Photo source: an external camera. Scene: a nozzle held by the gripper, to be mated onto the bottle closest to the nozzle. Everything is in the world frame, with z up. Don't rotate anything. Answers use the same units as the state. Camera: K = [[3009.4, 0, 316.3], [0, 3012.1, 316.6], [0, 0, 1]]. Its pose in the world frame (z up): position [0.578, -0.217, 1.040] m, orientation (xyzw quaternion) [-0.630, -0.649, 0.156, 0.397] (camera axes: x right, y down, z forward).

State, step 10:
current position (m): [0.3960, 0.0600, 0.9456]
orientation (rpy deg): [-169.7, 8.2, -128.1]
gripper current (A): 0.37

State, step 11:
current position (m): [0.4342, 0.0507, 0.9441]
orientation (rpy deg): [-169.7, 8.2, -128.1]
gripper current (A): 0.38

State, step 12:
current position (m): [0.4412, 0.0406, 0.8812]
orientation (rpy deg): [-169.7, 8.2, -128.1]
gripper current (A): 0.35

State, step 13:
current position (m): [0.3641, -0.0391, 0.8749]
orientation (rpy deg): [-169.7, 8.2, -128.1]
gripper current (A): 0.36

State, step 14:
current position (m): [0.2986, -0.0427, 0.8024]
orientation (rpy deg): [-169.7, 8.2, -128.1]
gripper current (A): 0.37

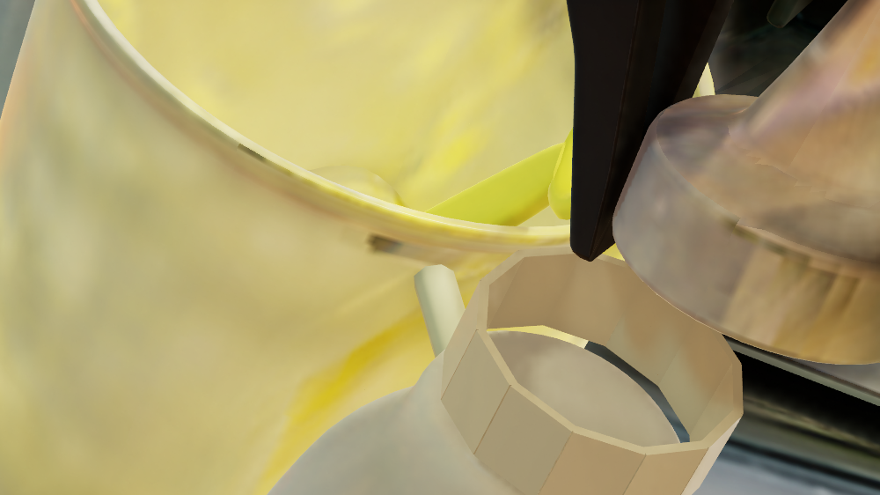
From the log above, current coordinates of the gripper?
[0.2986, -0.0427, 0.8024]
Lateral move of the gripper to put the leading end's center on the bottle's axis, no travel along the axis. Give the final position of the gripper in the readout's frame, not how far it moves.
[0.3013, -0.0601, 0.8024]
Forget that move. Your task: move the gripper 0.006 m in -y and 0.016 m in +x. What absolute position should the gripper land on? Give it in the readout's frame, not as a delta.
[0.3146, -0.0487, 0.8024]
